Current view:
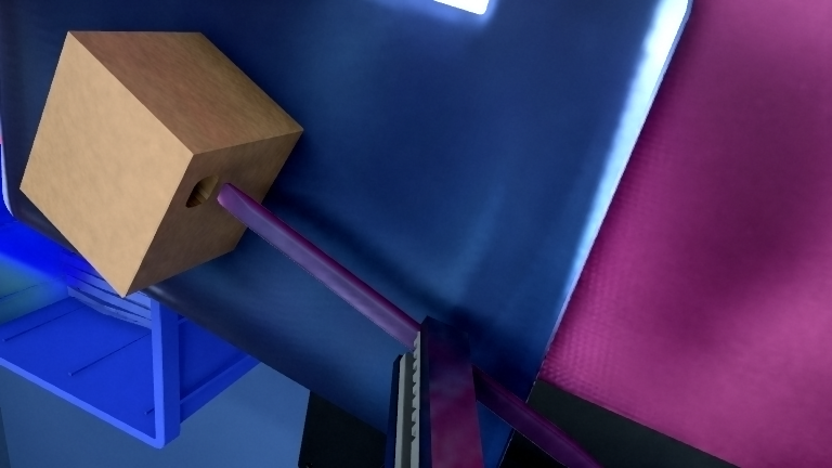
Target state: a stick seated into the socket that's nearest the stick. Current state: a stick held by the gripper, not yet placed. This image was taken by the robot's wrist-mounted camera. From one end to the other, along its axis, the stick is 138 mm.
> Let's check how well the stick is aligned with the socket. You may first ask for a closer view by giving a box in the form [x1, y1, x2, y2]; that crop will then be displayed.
[170, 100, 330, 260]
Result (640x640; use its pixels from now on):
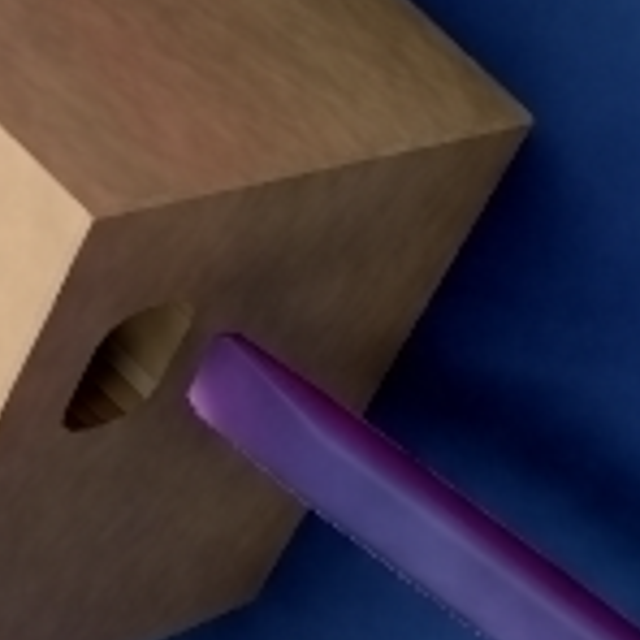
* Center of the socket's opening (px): (128, 366)
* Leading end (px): (204, 363)
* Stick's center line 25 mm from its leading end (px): (481, 572)
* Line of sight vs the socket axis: 65°
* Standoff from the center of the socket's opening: 4.7 mm
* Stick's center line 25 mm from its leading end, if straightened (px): (448, 604)
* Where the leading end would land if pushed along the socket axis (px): (159, 319)
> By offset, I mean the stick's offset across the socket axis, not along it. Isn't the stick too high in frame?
Yes
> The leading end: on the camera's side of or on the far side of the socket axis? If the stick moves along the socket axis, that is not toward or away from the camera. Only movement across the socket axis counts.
Camera's side
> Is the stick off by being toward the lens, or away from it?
Toward the lens, 2.2 mm.
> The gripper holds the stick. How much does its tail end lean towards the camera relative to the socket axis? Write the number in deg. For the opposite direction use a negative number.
-1
